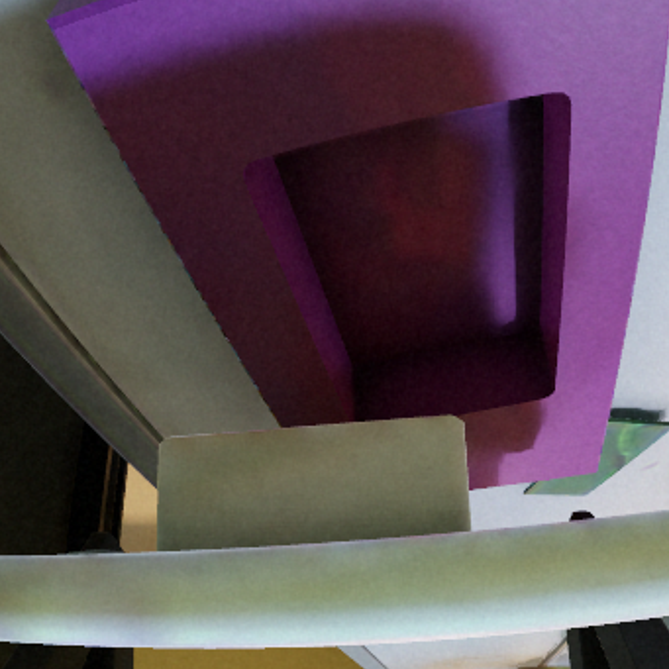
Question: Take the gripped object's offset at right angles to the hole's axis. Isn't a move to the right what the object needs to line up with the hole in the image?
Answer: Yes
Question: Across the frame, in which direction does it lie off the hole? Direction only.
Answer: left
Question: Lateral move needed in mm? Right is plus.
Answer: 16 mm
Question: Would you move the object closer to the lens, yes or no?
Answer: Yes
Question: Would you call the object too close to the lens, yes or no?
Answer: No
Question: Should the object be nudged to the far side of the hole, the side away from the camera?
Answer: No
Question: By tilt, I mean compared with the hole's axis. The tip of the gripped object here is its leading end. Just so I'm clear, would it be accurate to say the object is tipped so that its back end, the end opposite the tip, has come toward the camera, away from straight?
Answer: No
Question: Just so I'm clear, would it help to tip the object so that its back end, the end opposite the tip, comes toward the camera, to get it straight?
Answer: Yes
